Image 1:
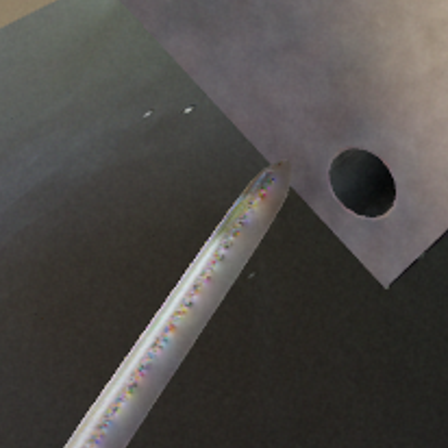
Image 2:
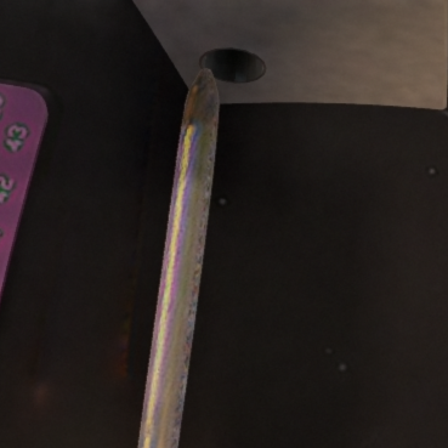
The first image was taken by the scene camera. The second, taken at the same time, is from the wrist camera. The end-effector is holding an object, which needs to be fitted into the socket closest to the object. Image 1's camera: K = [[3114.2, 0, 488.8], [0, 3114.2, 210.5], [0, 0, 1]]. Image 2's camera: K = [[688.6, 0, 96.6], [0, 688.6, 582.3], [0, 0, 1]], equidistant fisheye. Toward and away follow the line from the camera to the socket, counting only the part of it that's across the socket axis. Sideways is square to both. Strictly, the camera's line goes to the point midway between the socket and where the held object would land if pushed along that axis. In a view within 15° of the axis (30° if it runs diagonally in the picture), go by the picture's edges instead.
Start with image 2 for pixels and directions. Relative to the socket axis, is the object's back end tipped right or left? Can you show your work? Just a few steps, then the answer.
Leading end at [206, 68]
30 mm back along its center line: [171, 316]
If it were straight, that would be at [181, 309]
The difference has a component of 10.3 px left
At about 9.41 px/mm, that's 10.3 / 9.41 = 1.1 mm
Its back end leans asin(1.1 / 30) = 2° that way, so its leading end points right
Final answer: Left
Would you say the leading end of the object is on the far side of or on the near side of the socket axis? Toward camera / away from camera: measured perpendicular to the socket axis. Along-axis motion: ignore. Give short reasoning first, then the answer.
Image 2: leading end at [206, 68], socket at [232, 65]
Image 1: leading end at [287, 162], socket at [362, 182]
Let g be the gap along the axis, d the offset away from image 2's camera, and s the offset to the right in image 2
s ≈ -2.9 mm
In image 2 it looks 0.7 mm out along the axis: 0.82 g + 0.58 d + 0.01 s = 0.7
In image 1 it looks -6.1 mm across the axis (down is positive): 0.97 d + 0.25 s = -6.1
Solving: g = 4.8 mm, d = -5.5 mm
Final answer: Near side
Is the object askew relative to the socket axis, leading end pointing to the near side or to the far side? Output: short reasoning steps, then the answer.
If it were straight, the object would be seen about 55° from end-on
It's seen about 68° from end-on
Its back end leans 68 - 55 = 13° to the far side, so its leading end points to the near side
Final answer: Near side
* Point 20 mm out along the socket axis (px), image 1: [252, 273]
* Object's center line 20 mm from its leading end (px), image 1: [195, 295]
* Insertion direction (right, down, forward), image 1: [0.47, -0.42, 0.77]
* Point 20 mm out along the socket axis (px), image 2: [220, 203]
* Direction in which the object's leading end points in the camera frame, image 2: [0.13, -0.92, -0.38]
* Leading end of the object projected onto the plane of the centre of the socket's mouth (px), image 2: [209, 37]
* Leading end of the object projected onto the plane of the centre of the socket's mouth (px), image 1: [313, 142]
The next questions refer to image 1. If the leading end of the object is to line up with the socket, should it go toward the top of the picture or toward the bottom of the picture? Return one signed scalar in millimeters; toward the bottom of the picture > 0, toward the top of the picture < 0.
6.1
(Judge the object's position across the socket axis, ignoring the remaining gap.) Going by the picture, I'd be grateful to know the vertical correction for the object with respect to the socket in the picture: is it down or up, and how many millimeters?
Down, 6.1 mm
